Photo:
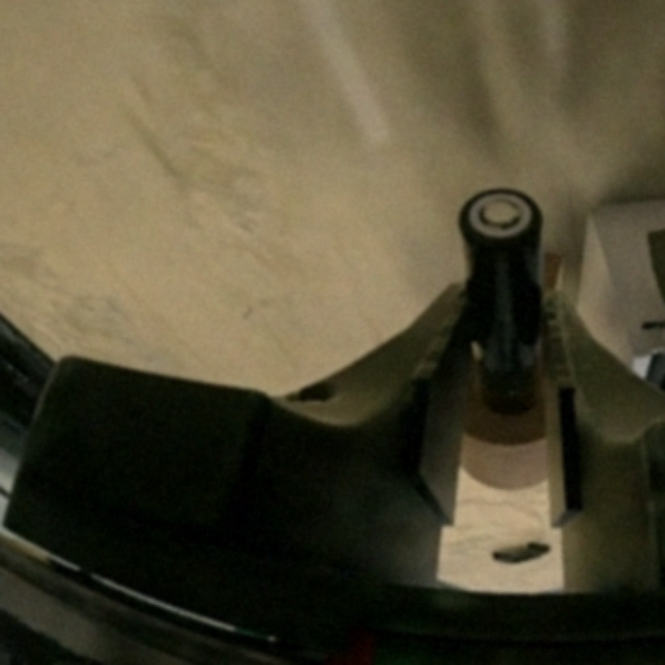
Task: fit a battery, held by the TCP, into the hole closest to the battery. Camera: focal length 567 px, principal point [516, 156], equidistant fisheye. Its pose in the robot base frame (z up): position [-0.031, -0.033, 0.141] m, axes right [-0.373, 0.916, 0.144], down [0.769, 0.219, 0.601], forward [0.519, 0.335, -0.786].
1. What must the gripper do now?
It's lined up and straight, so push it straight in.

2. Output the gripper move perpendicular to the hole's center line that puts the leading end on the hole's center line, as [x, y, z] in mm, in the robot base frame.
[-0.1, 0.2, 0.7]

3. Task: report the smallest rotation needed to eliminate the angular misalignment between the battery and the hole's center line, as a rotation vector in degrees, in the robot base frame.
[0, 0, -1]

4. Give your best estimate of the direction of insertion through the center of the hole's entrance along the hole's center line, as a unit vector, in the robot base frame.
[0.93, 0.38, 0.00]

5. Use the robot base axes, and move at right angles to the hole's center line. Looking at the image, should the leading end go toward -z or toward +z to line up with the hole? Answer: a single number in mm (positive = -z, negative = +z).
-0.7
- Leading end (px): [508, 372]
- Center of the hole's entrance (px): [509, 384]
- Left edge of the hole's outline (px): [473, 384]
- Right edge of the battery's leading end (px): [539, 371]
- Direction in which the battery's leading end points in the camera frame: [0.01, 0.79, 0.61]
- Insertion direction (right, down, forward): [0.00, 0.79, 0.61]
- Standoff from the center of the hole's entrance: 6.3 mm
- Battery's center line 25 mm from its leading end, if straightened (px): [507, 324]
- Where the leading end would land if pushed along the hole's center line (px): [508, 382]
